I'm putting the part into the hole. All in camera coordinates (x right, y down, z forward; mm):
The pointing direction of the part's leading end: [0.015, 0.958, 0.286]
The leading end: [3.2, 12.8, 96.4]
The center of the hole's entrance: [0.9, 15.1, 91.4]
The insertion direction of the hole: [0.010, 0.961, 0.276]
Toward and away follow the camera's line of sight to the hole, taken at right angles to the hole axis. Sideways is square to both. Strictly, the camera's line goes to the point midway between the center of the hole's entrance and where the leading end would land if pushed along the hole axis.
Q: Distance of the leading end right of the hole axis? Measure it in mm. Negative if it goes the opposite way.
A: 2
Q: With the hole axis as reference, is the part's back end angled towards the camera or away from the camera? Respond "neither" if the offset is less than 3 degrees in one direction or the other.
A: neither
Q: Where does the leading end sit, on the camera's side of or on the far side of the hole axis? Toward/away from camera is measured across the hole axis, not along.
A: far side
